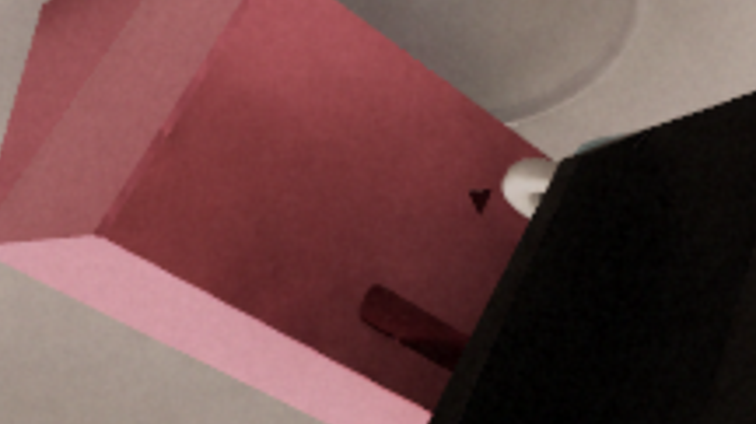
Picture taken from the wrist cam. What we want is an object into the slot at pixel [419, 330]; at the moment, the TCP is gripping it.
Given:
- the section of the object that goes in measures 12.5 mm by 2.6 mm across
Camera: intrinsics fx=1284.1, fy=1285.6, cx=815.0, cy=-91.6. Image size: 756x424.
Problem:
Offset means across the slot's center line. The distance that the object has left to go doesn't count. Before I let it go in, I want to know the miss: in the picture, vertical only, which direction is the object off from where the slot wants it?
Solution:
Up

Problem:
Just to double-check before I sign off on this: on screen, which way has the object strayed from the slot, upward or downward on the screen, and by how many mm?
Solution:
Upward, 11 mm

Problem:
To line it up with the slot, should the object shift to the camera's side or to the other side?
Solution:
the camera's side

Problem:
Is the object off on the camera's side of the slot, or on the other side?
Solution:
the other side

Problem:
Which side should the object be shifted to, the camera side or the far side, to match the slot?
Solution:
The camera side, 8 mm.
